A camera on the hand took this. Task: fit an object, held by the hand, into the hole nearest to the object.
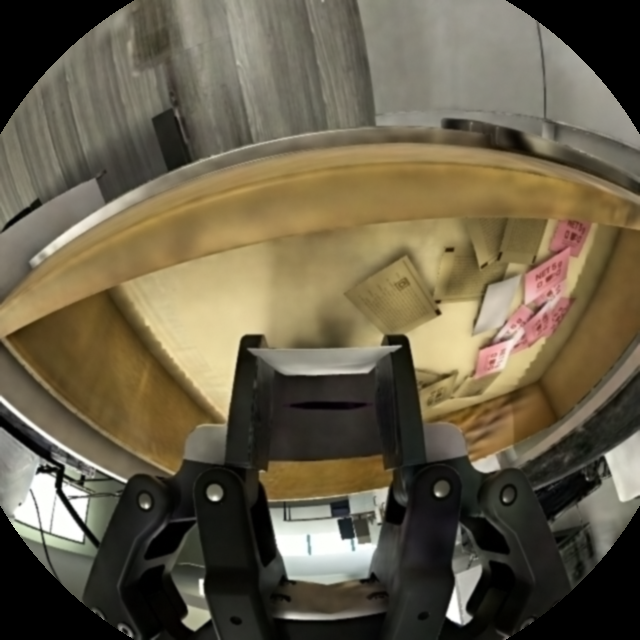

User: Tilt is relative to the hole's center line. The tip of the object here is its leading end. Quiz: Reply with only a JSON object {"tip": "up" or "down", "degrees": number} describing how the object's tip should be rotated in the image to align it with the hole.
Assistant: {"tip": "down", "degrees": 9}
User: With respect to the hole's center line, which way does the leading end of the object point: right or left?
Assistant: right
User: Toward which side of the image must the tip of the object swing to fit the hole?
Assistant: Left
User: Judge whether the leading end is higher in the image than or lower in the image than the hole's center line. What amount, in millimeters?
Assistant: higher, 13.2 mm
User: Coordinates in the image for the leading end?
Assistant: (327, 374)
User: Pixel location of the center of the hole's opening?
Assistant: (329, 405)
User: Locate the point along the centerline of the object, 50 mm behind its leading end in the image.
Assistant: (322, 355)
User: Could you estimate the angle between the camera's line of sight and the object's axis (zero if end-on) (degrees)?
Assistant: 6 degrees
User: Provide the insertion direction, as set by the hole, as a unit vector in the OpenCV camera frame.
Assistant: [-0.21, 0.45, 0.87]
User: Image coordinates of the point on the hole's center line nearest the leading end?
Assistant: (335, 402)
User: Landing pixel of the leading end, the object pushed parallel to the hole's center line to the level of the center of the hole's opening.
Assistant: (322, 379)
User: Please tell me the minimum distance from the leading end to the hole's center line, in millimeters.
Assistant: 13.7 mm
